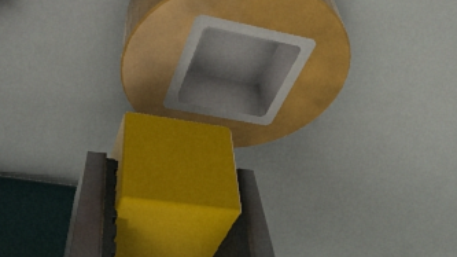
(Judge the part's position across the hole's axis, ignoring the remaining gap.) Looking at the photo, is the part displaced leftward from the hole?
Yes
